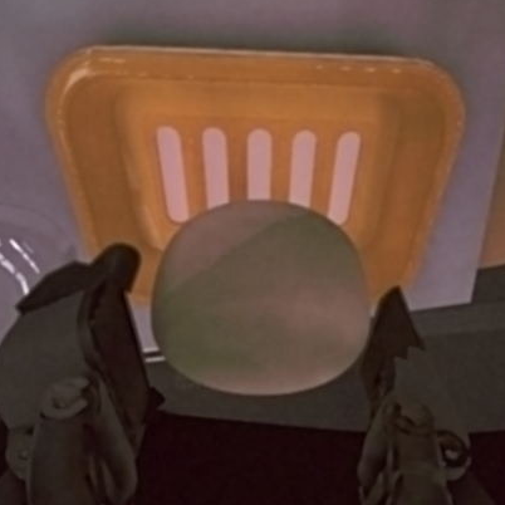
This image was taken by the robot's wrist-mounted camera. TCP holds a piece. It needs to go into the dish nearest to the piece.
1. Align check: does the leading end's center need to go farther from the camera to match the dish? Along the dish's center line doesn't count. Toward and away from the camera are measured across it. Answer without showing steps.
No
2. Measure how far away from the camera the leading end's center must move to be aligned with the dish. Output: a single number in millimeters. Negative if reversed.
-14.8
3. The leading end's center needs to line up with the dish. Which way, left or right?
Left
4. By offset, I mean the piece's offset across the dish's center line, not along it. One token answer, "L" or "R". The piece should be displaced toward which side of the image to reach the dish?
L
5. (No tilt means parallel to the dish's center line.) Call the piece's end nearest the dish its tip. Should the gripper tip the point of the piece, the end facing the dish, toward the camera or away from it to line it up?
Away from it
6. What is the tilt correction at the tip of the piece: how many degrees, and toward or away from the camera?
12.7° away from the camera
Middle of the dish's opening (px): (259, 210)
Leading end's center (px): (262, 271)
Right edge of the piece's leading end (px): (354, 272)
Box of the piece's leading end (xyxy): [167, 196, 355, 323]
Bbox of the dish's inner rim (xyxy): [47, 73, 462, 300]
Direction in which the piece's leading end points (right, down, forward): [-0.01, -0.79, 0.62]
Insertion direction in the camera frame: [-0.03, -0.63, 0.78]
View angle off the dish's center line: 26.9°
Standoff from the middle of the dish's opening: 16.3 mm
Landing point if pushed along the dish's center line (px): (262, 246)
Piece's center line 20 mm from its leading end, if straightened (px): (262, 310)
